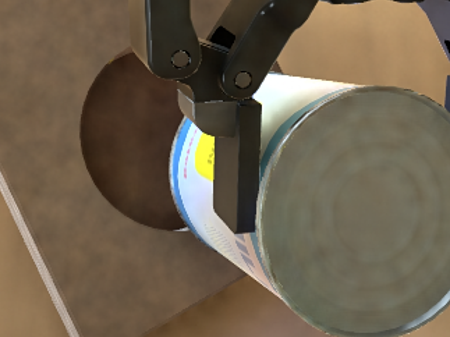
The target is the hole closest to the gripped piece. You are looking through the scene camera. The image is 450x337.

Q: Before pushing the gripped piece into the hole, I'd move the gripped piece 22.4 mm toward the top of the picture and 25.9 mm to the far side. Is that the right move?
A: Not yet. That move goes the wrong way. Swing the gripped piece's rear end 11.7° toward the top of the picture and 3.1° to the far side, pivoting on its leading end. Shift the gripped piece 22.4 mm toward the top of the picture and 25.9 mm to the near side. Then guide it straight in.
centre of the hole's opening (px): [177, 131]
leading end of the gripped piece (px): [260, 165]
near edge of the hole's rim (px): [83, 159]
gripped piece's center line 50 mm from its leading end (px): [310, 186]
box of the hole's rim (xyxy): [79, 36, 268, 230]
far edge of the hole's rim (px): [264, 105]
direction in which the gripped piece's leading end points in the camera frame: [-0.31, 0.00, 0.95]
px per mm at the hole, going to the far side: 2.5
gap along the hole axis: 7.9 mm
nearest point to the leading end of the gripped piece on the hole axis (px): [182, 129]
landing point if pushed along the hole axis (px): [254, 167]
